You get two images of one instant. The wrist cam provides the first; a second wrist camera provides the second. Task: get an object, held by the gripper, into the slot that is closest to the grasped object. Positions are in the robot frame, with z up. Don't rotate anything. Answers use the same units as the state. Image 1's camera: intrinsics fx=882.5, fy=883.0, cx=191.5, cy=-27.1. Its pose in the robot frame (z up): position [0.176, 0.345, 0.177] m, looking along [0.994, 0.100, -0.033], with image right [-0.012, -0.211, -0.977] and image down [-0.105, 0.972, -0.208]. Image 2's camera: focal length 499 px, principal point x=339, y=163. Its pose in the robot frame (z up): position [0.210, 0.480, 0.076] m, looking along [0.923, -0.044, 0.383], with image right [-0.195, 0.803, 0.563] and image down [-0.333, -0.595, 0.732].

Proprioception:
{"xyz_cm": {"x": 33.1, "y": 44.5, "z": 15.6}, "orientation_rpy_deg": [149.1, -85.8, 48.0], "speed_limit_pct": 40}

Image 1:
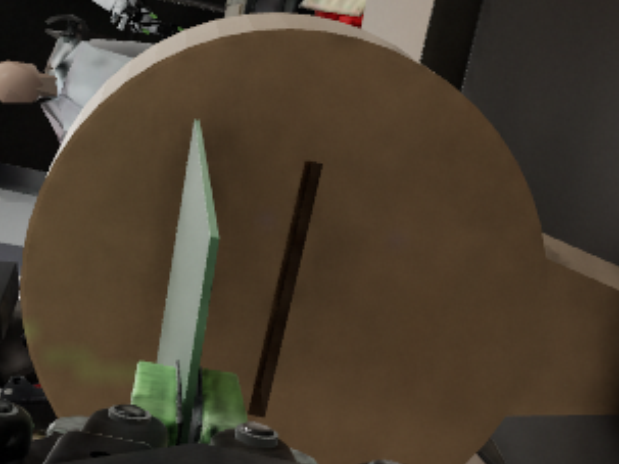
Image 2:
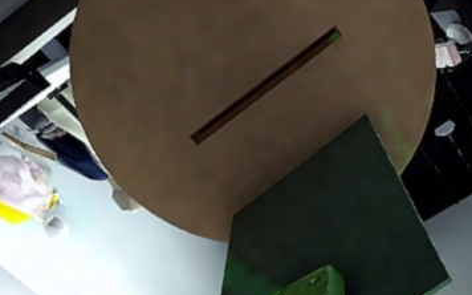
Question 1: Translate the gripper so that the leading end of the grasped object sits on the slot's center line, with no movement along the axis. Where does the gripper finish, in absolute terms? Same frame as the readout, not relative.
{"x": 33.1, "y": 45.5, "z": 11.9}
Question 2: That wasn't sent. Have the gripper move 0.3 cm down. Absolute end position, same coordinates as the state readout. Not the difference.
{"x": 33.1, "y": 44.5, "z": 15.3}
